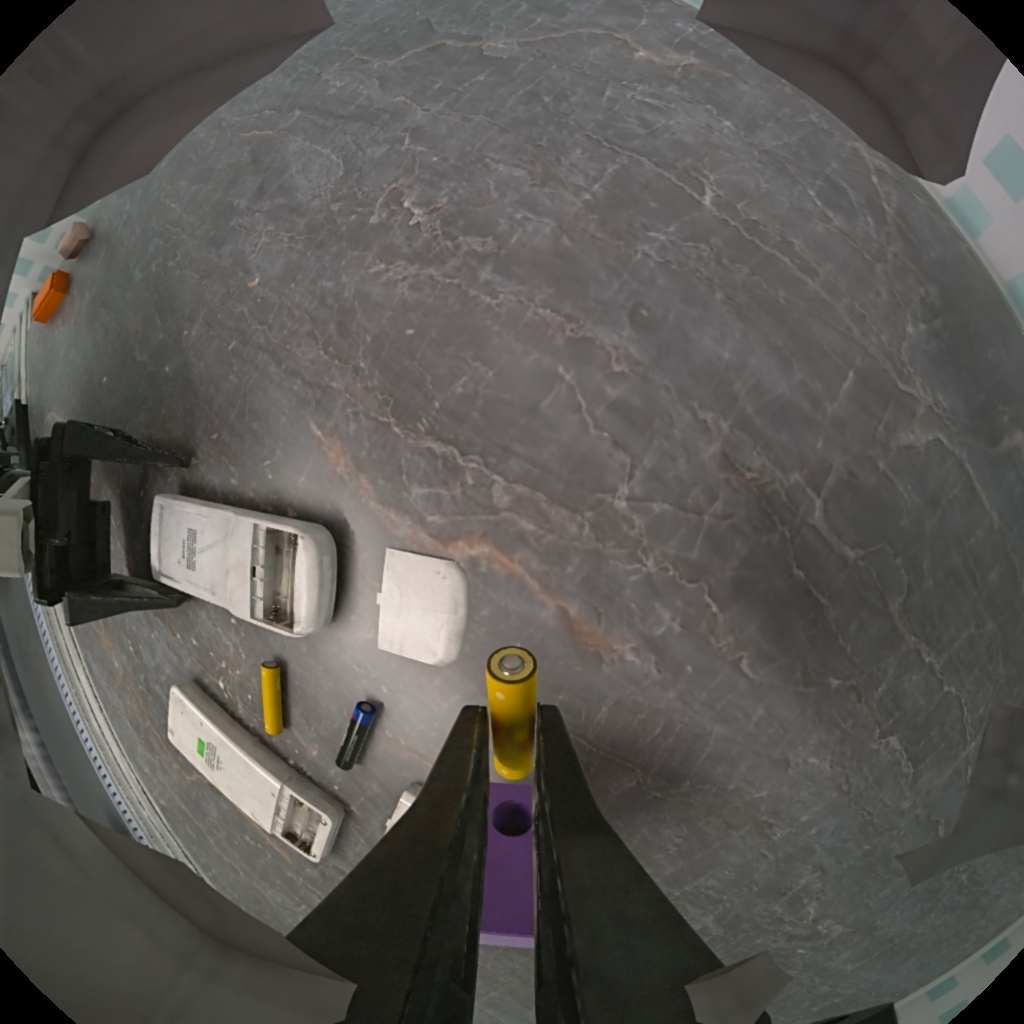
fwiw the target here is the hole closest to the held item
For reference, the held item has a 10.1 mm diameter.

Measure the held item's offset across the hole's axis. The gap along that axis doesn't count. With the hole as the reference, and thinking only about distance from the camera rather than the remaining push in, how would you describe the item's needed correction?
Further from the camera
